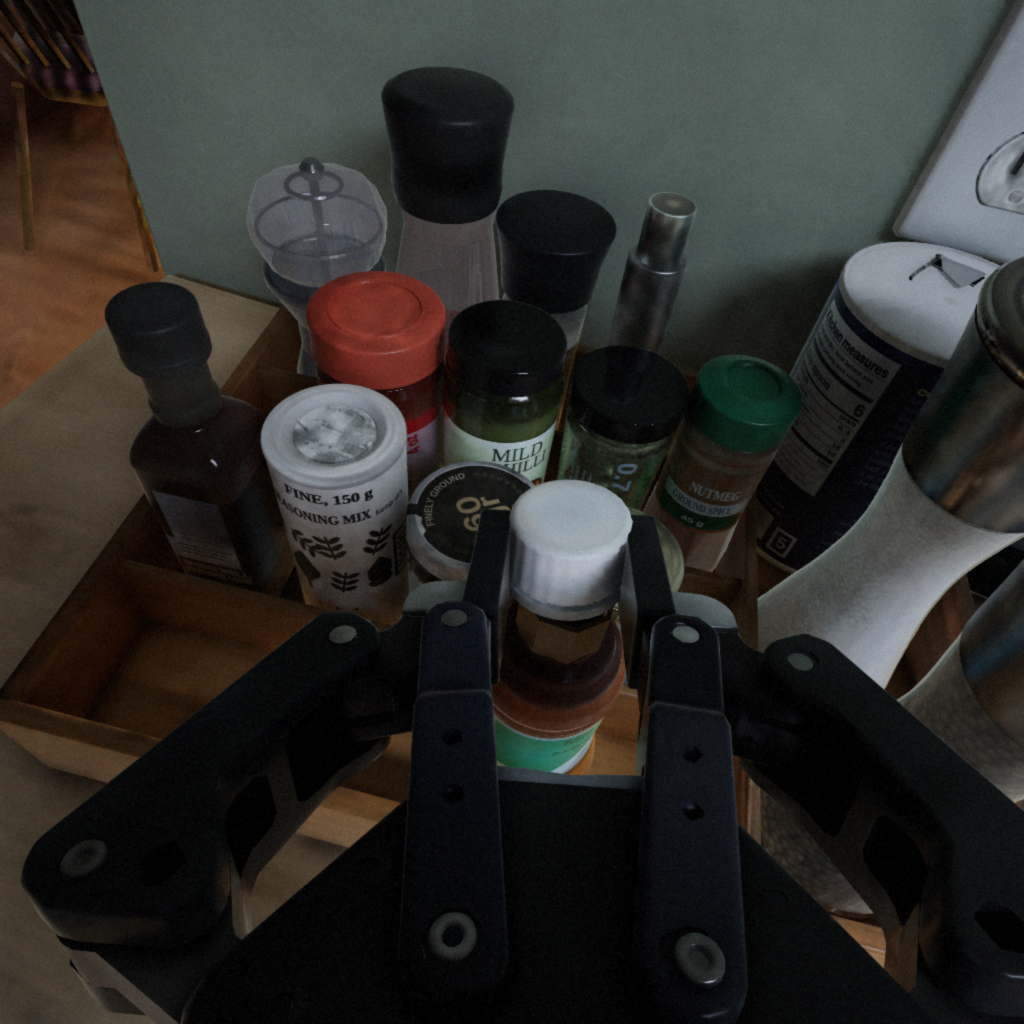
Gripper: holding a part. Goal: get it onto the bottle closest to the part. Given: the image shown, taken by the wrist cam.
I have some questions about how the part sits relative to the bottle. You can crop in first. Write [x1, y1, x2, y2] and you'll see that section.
[480, 500, 680, 700]
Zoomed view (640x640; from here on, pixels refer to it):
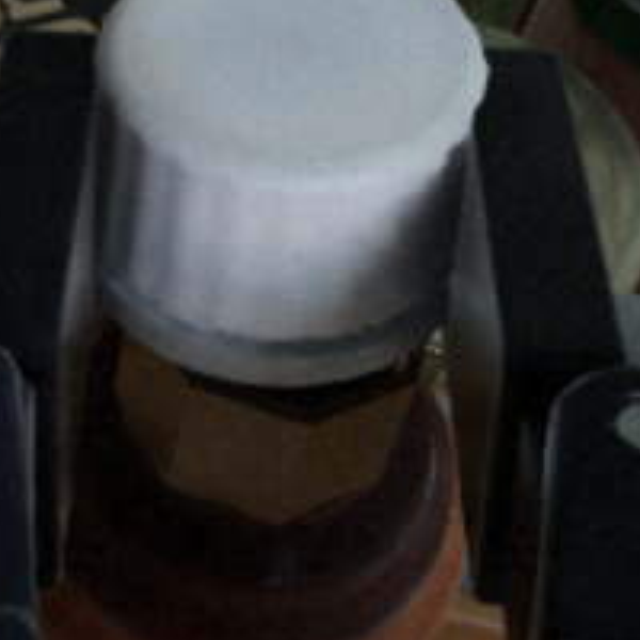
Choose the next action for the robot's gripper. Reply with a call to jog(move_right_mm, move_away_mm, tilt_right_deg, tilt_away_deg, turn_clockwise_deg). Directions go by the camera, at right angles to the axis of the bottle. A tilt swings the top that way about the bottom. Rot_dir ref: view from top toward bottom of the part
jog(2.2, 0.3, 7, -10, 0)
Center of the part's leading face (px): [273, 237]
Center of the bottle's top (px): [290, 283]
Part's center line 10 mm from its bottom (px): [282, 141]
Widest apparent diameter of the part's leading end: 395 px
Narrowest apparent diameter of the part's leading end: 281 px
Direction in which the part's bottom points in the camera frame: [-0.01, 0.76, 0.65]
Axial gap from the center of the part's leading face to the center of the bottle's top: 5.8 mm
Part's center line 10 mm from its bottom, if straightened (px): [294, 162]
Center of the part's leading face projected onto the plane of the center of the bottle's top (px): [262, 278]
